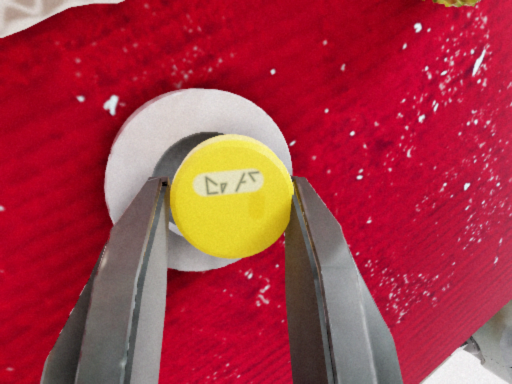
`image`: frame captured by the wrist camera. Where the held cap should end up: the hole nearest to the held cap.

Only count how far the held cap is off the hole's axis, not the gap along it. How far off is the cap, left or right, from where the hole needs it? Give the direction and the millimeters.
5.4 mm right
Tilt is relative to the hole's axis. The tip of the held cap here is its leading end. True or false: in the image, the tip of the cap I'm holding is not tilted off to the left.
True
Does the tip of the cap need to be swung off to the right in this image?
No.
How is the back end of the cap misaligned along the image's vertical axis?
Tilted up
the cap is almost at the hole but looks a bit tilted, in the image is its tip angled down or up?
its tip is angled down.
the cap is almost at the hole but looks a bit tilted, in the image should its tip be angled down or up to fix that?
its tip should be angled up.
